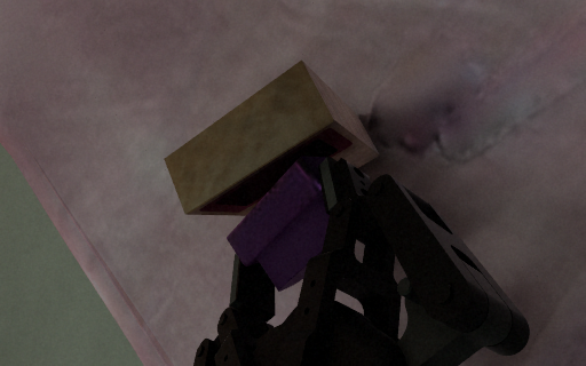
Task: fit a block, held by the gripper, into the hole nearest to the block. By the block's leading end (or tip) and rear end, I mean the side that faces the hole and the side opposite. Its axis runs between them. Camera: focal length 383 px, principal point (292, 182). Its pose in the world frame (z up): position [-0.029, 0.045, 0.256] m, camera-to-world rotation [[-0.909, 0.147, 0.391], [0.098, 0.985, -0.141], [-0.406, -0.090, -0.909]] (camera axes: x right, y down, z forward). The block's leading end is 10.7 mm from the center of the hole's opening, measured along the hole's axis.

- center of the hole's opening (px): (277, 176)
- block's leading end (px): (278, 198)
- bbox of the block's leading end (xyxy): [224, 155, 331, 238]
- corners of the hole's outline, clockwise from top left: (213, 203), (318, 138), (339, 150), (246, 206)
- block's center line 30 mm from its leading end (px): (312, 244)
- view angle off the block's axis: 71°
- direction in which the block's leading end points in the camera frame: [-0.57, -0.75, 0.34]
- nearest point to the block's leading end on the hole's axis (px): (286, 194)
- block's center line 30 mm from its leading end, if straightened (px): (302, 250)
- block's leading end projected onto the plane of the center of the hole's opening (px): (270, 180)

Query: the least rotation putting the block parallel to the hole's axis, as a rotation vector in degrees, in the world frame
[0, 0, -12]

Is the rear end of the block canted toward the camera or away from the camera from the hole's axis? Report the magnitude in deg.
toward, 5°

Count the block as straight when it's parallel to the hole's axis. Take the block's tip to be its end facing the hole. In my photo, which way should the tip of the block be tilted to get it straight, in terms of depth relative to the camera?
Toward the camera

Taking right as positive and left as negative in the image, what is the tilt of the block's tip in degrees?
-11°

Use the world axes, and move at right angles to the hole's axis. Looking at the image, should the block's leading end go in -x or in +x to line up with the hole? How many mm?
-x, 4 mm

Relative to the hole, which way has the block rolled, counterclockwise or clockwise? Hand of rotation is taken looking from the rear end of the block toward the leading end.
counterclockwise

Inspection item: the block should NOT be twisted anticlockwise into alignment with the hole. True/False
True

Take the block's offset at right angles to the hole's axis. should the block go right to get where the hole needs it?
yes

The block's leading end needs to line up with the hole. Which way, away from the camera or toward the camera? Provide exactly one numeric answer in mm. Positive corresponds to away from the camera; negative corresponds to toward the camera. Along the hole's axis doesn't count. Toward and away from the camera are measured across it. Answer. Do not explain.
-1

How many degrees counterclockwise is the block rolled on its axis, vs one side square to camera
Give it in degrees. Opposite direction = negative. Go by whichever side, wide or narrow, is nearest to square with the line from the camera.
30
